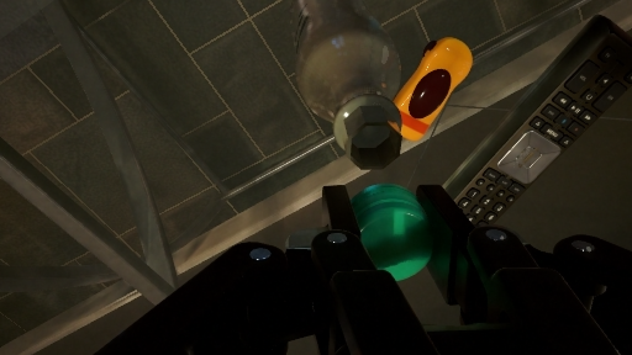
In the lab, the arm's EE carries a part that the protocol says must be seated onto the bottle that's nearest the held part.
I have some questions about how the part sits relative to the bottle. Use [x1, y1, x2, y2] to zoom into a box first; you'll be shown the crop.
[310, 70, 530, 290]
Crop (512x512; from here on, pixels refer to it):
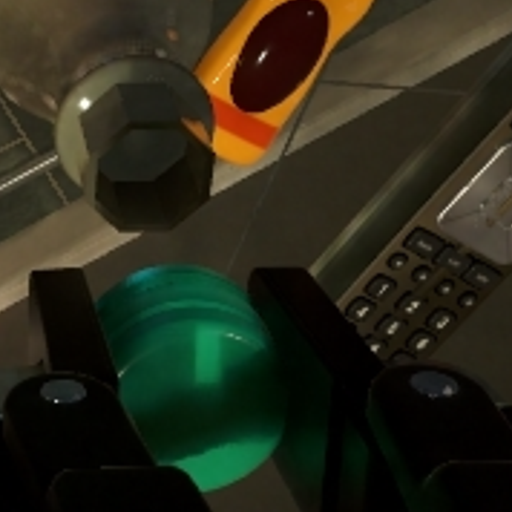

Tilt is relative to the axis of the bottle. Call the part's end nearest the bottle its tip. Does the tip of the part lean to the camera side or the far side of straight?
It leans to the far side, by 8°.

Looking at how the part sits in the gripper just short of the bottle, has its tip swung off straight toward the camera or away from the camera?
Its tip has swung 8° away from the camera.
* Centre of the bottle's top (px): x=150, y=178
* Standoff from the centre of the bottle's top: 29.6 mm
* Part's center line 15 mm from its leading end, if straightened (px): x=191, y=420
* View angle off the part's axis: 32°
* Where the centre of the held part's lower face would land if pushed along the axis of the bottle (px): x=135, y=230
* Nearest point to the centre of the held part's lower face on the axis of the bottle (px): x=188, y=291
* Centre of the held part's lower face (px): x=169, y=346
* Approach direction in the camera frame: [-0.08, -0.55, 0.83]
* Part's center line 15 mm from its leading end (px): x=189, y=407
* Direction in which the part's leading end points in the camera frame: [-0.05, -0.44, 0.90]

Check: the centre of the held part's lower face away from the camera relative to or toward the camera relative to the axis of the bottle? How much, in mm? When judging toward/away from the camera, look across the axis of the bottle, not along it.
Away, 8.2 mm
